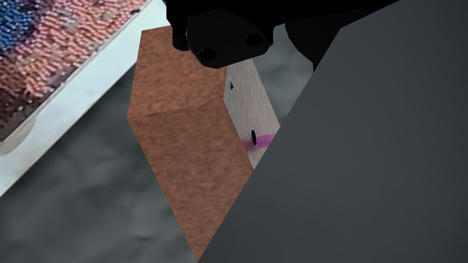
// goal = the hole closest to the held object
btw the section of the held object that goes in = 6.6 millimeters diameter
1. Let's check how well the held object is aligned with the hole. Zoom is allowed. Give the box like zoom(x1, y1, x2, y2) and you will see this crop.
zoom(200, 100, 300, 200)
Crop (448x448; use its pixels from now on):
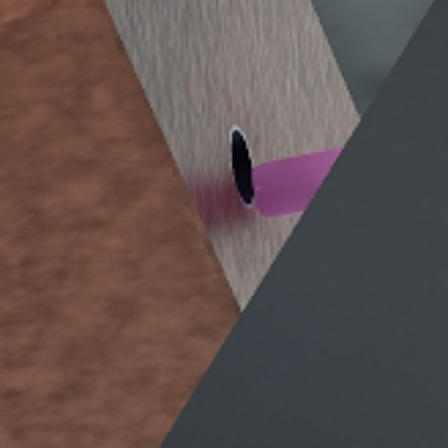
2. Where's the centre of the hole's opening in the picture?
(242, 167)
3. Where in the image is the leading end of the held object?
(258, 192)
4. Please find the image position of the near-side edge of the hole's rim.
(232, 168)
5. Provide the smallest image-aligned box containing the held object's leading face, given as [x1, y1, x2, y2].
[251, 164, 265, 220]
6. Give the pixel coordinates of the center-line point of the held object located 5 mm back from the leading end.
(309, 183)
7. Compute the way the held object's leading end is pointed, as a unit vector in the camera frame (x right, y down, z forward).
[-0.97, 0.18, 0.18]
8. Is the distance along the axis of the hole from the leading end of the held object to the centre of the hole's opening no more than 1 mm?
Yes
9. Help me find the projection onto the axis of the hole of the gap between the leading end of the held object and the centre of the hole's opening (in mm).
0.8
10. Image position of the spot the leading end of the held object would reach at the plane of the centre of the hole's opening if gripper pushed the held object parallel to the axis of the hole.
(249, 193)
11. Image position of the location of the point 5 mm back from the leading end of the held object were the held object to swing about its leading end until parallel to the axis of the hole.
(308, 183)
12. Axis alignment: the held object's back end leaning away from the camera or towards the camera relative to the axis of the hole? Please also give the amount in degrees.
5 degrees away
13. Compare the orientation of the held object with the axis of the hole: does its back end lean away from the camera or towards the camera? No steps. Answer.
Away
